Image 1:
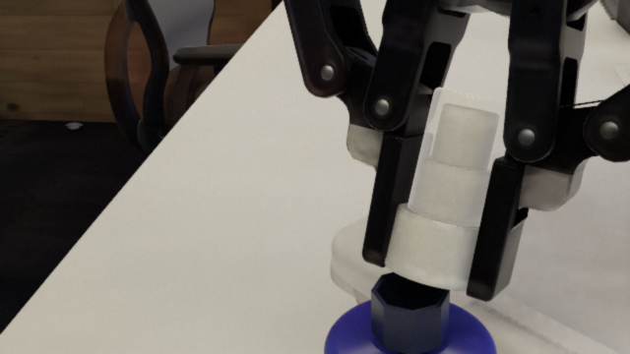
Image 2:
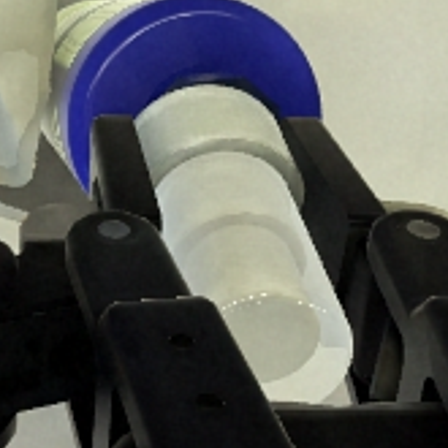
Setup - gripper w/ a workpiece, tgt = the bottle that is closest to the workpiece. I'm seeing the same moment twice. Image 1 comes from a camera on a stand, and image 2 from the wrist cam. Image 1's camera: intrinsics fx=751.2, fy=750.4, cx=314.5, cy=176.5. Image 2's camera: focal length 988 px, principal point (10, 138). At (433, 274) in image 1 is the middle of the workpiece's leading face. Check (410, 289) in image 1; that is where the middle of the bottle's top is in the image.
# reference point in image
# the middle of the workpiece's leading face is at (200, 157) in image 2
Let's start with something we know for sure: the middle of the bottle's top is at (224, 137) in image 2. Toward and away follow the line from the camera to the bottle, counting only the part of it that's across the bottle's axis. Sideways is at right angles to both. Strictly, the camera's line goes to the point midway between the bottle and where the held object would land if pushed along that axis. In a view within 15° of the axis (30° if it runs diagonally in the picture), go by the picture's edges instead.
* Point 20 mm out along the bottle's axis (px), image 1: (410, 228)
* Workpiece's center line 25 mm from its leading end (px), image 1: (453, 187)
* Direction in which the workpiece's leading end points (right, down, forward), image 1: [-0.20, 0.97, 0.15]
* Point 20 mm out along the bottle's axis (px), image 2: (259, 153)
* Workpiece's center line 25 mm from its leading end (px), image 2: (228, 242)
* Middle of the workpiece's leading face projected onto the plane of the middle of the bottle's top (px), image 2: (192, 152)
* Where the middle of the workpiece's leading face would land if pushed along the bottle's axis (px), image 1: (432, 290)
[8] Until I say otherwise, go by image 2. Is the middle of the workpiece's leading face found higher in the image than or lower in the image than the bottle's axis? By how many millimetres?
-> 5 mm lower
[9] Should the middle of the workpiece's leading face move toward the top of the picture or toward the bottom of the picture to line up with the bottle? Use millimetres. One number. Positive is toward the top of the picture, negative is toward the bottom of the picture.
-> 5
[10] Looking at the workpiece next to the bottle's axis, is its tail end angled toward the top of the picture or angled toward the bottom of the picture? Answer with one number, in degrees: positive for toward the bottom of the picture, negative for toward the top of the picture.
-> 21
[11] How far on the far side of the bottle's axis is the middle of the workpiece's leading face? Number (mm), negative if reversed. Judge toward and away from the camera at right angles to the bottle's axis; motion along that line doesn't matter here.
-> -4
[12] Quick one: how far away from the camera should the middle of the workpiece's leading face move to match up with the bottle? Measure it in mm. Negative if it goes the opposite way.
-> 4
